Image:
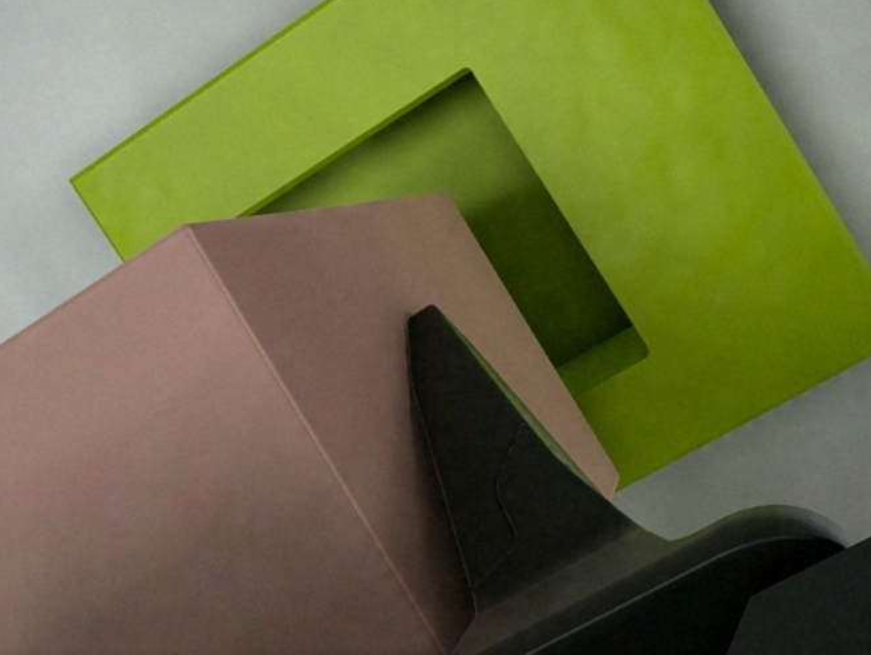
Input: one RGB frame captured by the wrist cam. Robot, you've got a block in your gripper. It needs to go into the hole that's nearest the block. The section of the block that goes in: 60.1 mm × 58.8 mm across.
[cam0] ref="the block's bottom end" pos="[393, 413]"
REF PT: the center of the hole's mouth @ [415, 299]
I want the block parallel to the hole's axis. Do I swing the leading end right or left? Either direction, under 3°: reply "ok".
left

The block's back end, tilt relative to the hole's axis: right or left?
left

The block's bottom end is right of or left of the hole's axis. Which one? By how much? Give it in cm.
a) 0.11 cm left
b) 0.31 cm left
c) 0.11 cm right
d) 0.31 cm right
b

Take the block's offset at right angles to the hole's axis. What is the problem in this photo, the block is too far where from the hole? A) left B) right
A
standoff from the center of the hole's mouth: 0.51 cm
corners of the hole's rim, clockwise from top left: [190, 246], [468, 63], [651, 354], [366, 514]
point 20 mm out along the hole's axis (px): [395, 325]

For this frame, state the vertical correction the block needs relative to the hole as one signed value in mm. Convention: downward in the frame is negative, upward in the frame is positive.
+20.1 mm

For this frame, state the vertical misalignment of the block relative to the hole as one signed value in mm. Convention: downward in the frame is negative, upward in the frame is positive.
-20.1 mm
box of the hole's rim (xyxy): [190, 63, 651, 514]
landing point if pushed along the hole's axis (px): [398, 404]

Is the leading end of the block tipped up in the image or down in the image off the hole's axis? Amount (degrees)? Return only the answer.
down, 5.6°

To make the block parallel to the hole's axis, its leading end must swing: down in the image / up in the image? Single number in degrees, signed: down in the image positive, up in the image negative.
-5.6
